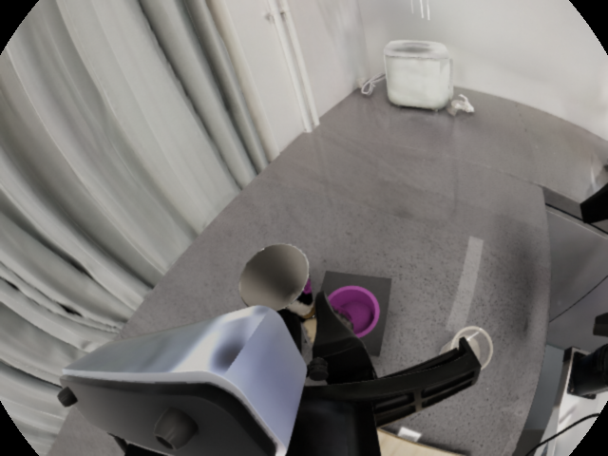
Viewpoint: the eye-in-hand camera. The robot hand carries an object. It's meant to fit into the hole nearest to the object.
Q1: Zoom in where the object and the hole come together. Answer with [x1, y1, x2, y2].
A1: [240, 240, 450, 450]
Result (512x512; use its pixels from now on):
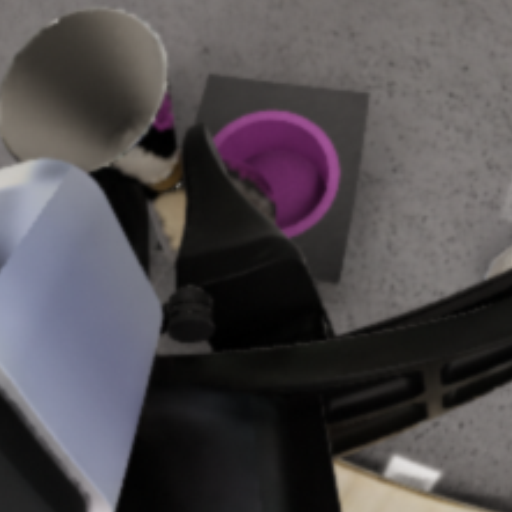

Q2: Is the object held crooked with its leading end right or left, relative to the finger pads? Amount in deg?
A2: 0 deg

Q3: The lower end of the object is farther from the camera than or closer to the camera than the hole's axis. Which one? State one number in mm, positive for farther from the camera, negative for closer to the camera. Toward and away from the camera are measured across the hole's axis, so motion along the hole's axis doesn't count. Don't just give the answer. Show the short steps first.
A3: Leading end at (214, 215), hole at (268, 173)
Gap along the axis ≈ 25.2 mm
Pushed straight in, it lands at (223, 232)
Its miss has a component of 41.2 px closer to the camera
Scale that way ≈ 2.2 px/mm
Offset = 41.2 / 2.2 = 18.7 mm
=> -18.7

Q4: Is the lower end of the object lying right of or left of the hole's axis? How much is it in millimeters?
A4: Left, 25.6 mm
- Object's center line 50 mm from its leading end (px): (171, 176)
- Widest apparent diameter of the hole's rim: 121 px
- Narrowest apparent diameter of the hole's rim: 110 px
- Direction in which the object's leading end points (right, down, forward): [0.35, 0.59, 0.73]
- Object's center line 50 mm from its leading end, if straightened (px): (190, 170)
